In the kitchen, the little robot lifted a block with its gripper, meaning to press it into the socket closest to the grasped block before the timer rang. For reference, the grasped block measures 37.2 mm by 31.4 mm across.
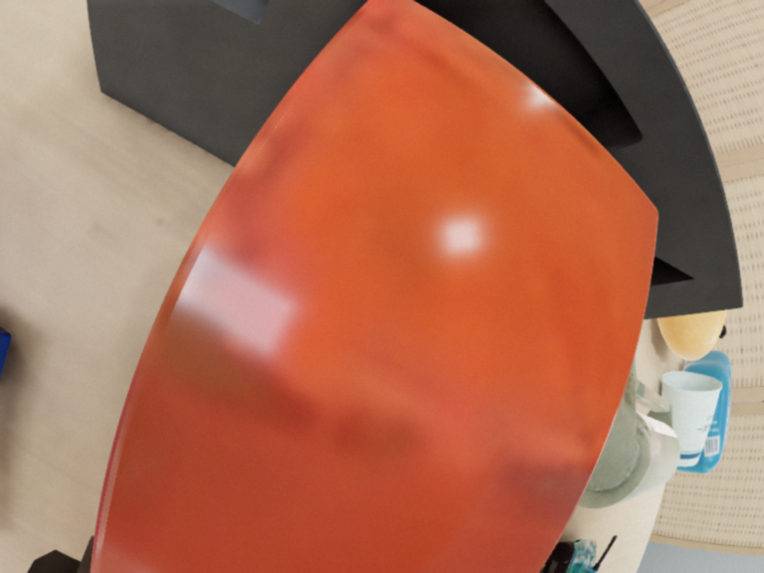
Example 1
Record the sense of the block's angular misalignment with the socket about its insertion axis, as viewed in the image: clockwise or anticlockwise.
anticlockwise
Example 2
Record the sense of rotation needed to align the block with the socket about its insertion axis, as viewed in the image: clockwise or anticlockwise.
clockwise
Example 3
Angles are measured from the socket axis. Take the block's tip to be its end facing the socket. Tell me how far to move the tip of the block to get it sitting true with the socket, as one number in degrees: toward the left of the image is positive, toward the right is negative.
6°
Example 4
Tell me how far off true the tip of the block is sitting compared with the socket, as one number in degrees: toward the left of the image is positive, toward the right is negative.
-6°
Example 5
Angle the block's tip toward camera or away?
away
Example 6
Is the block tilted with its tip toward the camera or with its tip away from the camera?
It's tilted 8° with its tip toward the camera.
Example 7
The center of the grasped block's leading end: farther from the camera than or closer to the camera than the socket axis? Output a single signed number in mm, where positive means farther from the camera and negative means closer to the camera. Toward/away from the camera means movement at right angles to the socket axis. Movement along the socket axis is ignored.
-0.4
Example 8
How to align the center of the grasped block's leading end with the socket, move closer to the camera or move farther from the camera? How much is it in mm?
Farther, 0.4 mm
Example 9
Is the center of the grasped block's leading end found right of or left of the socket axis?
Left
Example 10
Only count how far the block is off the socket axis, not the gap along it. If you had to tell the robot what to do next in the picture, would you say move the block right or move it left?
I'd say move it right.
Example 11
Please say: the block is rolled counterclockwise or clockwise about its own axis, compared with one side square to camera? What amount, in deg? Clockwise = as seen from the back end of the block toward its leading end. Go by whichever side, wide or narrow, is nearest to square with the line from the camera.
Clockwise, 20°
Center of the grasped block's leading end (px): (473, 155)
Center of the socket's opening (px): (493, 95)
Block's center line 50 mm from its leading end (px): (301, 535)
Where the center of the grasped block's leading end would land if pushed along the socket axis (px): (489, 92)
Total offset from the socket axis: 0.8 mm
